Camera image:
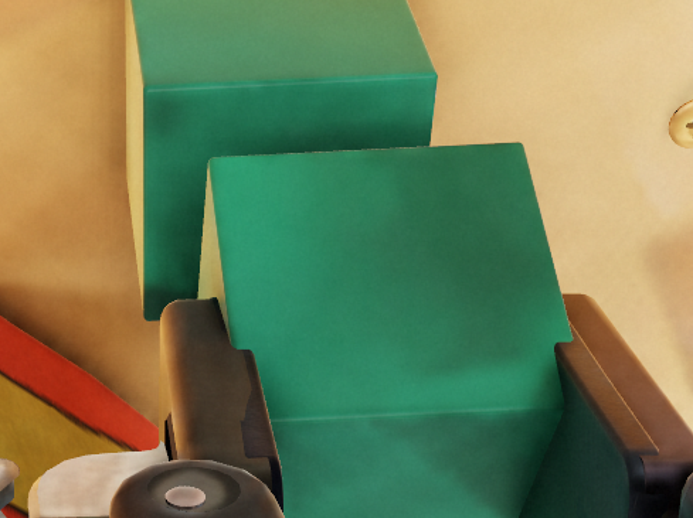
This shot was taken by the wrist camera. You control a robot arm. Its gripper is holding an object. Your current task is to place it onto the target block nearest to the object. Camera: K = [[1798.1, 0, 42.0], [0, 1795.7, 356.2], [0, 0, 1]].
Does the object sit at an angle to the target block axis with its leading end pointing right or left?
Right
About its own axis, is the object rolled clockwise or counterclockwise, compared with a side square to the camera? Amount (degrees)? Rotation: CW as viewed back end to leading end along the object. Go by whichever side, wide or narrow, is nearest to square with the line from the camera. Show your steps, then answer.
Across its leading end, its midline runs from [200, 250] to [495, 235]
Square to the camera, that would run from [202, 268] to [497, 215]
So it's rolled about 12° clockwise
Final answer: Clockwise, 12 degrees
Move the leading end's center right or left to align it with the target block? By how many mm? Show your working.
Leading end at [348, 242], target block at [284, 205]
Gap along the axis ≈ 9.3 mm
Pushed straight on, it lands at [333, 192]
Its miss has a component of 50.5 px right
Scale that way ≈ 9.81 px/mm
Offset = 50.5 / 9.81 = 5.1 mm
Final answer: Left, 5.1 mm
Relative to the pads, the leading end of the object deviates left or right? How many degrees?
Left, 2 degrees
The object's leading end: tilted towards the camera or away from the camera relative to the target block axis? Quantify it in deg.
Towards, 18 degrees
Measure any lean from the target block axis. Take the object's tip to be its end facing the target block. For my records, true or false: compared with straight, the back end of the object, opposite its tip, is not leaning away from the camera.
False
